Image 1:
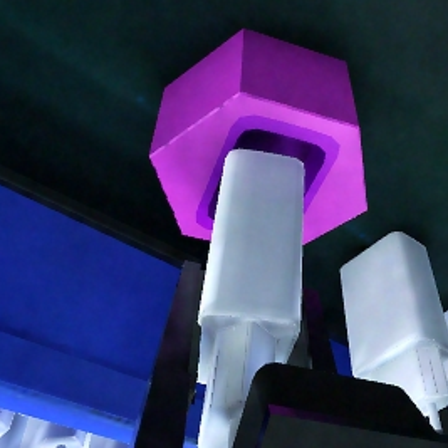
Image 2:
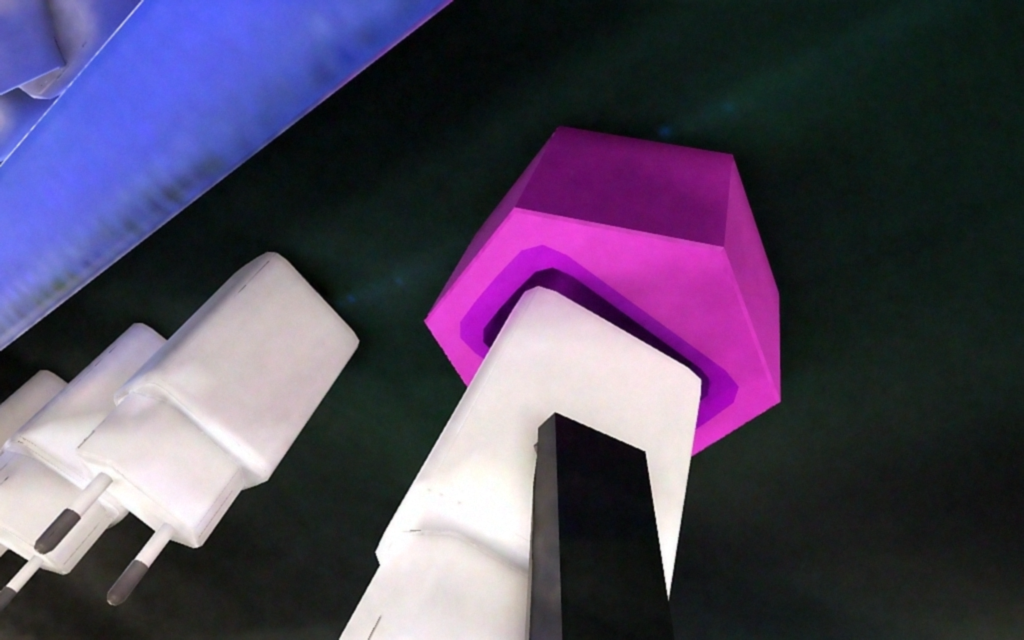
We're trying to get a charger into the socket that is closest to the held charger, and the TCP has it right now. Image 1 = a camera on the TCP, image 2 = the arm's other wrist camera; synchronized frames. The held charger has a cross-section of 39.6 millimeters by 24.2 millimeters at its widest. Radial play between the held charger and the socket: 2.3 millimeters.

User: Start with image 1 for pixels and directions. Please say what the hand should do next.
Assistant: Swing the charger's tail end 4° to the right and 3° toward the viewer, pivoting on its leading end. Turn it 10° clockwise, as seen from its tail end. Move the charger 2 mm to the right. Then slide it straight in.
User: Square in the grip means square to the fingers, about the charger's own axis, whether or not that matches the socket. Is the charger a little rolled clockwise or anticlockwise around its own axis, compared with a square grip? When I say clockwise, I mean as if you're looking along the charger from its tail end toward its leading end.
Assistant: Anticlockwise
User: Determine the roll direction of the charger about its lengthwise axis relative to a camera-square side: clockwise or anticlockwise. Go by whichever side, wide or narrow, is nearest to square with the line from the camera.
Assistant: Clockwise
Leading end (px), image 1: (257, 193)
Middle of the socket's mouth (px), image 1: (264, 185)
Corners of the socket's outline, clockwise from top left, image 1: (243, 123), (331, 148), (281, 237), (202, 219)
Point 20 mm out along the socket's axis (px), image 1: (264, 232)
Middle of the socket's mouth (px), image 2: (593, 361)
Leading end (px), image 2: (593, 366)
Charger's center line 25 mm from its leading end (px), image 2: (562, 453)
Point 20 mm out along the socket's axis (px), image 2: (573, 432)
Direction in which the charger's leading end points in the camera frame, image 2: [0.31, -0.55, 0.78]
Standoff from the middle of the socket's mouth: 4 mm
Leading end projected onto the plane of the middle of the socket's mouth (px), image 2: (597, 354)
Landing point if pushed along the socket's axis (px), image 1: (258, 185)
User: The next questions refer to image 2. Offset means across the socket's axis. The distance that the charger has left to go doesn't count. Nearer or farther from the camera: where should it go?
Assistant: farther
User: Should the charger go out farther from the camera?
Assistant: Yes
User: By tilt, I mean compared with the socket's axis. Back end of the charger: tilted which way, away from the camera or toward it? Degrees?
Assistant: Toward the camera, 4°
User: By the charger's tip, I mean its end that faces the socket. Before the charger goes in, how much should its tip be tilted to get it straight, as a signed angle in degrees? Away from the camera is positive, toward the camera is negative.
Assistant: -4°
